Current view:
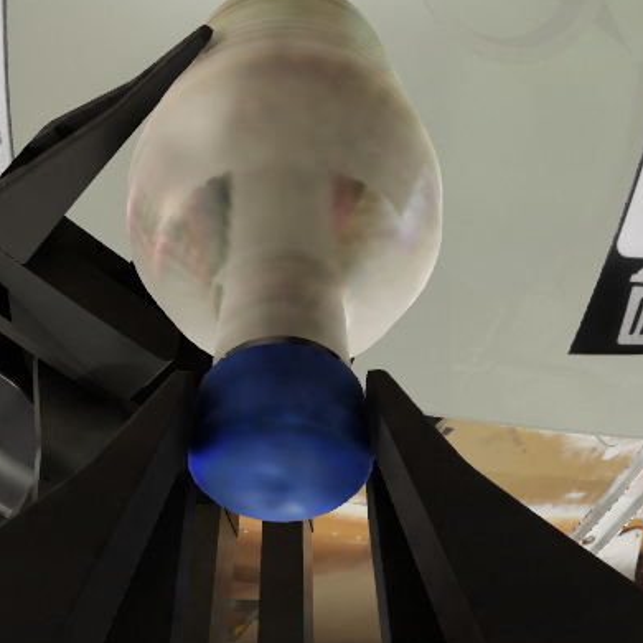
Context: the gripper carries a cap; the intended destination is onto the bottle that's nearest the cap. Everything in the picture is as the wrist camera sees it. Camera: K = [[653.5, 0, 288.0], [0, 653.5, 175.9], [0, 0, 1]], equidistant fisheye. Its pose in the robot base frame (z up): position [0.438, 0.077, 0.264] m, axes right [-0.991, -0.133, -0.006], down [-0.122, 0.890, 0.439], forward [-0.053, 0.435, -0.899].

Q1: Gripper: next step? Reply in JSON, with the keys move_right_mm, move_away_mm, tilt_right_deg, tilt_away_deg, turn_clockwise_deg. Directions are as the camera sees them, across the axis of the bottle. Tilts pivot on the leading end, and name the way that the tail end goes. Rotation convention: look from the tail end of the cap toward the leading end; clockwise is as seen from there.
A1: {"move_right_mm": 0.0, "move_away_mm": -1.7, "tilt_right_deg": -1, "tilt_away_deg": 1, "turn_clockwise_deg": 0}
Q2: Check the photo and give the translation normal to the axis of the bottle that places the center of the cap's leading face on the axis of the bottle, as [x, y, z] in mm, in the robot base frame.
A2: [0.2, -1.7, 0.0]
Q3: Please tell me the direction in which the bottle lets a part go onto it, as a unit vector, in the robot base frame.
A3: [0.00, 0.00, -1.00]
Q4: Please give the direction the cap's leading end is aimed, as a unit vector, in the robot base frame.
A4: [0.01, 0.02, -1.00]
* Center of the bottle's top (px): (281,389)
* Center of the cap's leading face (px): (280,406)
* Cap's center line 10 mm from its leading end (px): (280,451)
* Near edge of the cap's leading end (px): (282,342)
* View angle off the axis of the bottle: 45 degrees
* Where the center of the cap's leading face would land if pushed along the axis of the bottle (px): (280,396)
